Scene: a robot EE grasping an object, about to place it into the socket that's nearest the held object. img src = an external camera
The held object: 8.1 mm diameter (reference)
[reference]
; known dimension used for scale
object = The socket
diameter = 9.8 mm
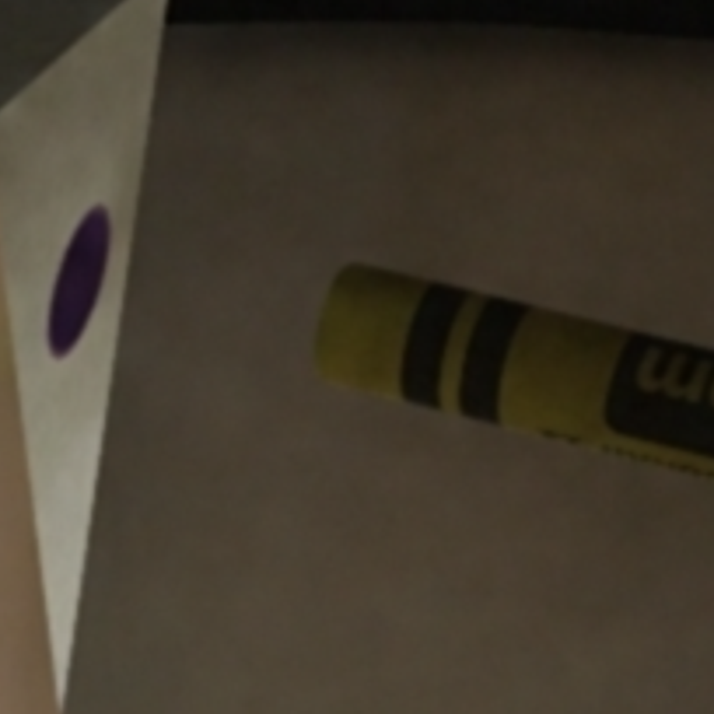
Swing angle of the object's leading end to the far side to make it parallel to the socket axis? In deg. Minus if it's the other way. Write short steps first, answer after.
Leading end at (335, 320)
20 mm back along its center line: (627, 393)
If it were straight, that would be at (627, 405)
The difference has a component of 3.0 px to the near side
At about 2.9 px/mm, that's 3.0 / 2.9 = 1.0 mm
Its back end leans asin(1.0 / 20) = 3° that way, so its leading end points to the far side
So: -3
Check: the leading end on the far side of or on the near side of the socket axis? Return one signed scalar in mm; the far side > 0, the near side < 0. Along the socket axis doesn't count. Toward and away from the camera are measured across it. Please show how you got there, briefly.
Leading end at (335, 320), socket at (79, 281)
Gap along the axis ≈ 16.9 mm
Pushed straight in, it lands at (96, 251)
Its miss has a component of 7.8 px to the far side
Scale that way ≈ 4.29 px/mm
Offset = 7.8 / 4.29 = 1.8 mm
So: 1.8
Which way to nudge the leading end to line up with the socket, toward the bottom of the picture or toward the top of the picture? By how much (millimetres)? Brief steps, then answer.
Leading end at (335, 320), socket at (79, 281)
Gap along the axis ≈ 16.9 mm
Pushed straight in, it lands at (96, 251)
Its miss has a component of 34.1 px toward the top of the picture
Scale that way ≈ 15.12 px/mm
Offset = 34.1 / 15.12 = 2.3 mm
So: down, 2.3 mm
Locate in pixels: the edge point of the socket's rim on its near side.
(58, 276)
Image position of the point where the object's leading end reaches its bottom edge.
(319, 380)
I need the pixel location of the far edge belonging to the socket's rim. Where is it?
(99, 287)
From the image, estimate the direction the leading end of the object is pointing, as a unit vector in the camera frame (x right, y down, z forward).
[-0.89, -0.25, 0.38]
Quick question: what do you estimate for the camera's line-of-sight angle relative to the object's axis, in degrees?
73°
